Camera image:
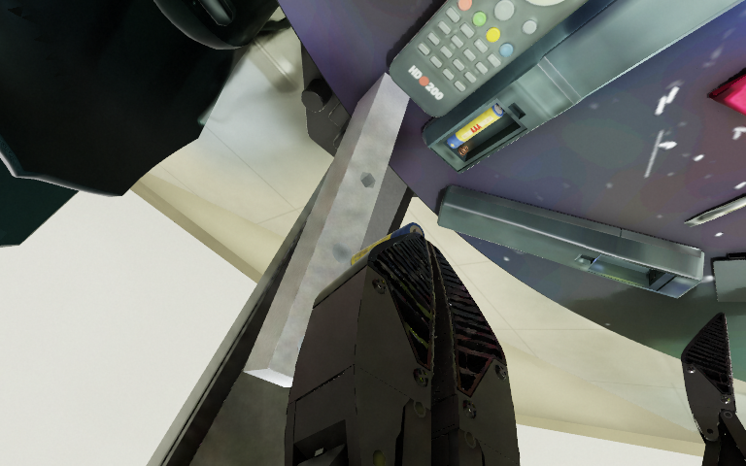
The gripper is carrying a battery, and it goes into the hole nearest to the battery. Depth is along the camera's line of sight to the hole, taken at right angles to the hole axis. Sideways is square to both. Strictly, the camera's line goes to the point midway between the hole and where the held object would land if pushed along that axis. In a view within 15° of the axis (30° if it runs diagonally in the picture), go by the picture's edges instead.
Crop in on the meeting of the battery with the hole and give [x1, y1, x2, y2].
[290, 220, 400, 330]
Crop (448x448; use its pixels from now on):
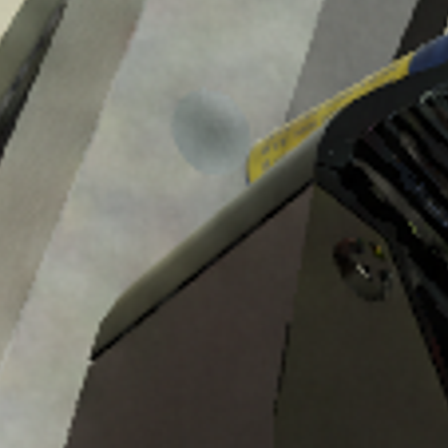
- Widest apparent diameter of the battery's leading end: 84 px
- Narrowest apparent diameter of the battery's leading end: 65 px
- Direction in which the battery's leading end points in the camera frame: [-0.59, 0.36, 0.72]
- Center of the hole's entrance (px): (211, 131)
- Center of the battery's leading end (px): (277, 177)
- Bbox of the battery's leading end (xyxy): [242, 137, 311, 218]
